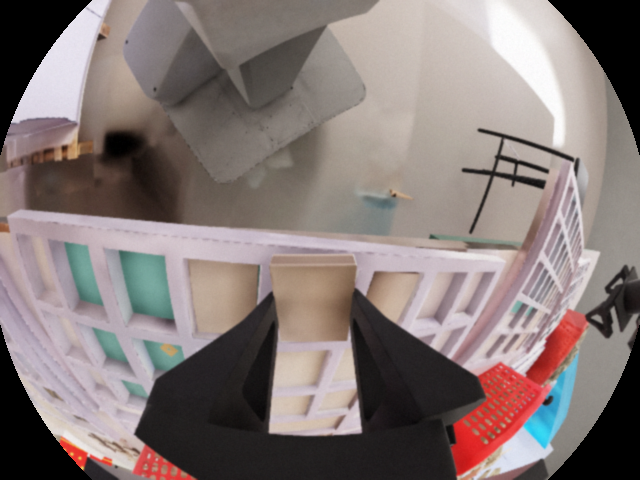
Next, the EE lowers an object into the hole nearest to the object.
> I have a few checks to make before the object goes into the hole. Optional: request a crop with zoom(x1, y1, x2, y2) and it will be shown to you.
zoom(200, 140, 460, 400)
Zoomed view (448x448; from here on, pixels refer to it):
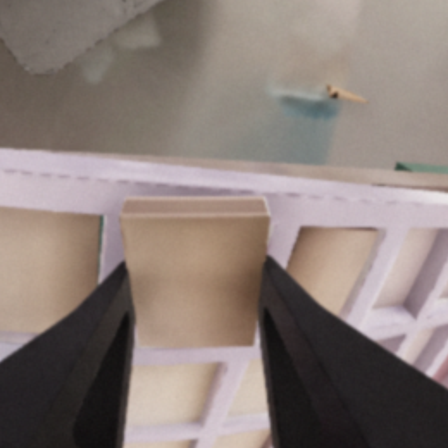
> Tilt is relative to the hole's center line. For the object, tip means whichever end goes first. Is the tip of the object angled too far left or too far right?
Too far right
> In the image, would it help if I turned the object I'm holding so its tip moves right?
No
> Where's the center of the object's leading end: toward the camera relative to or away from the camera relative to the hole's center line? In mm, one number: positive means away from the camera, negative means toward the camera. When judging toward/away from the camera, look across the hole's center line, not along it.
-16.0
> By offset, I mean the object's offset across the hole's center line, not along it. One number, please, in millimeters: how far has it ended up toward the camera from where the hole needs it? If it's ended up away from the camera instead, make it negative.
+16.0 mm
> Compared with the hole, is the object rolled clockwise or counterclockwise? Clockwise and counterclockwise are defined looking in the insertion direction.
counterclockwise
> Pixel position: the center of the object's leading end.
(195, 270)
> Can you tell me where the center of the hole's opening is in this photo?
(199, 293)
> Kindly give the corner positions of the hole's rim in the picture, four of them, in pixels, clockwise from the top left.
(152, 217), (276, 224), (235, 346), (133, 349)
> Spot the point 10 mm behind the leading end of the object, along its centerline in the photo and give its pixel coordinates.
(195, 293)
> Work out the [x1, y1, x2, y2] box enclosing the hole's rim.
[133, 217, 276, 349]
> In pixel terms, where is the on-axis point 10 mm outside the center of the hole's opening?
(207, 313)
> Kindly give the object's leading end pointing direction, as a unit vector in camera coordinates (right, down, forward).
[-0.02, -0.46, 0.89]
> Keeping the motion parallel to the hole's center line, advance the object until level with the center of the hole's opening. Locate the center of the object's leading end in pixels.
(191, 257)
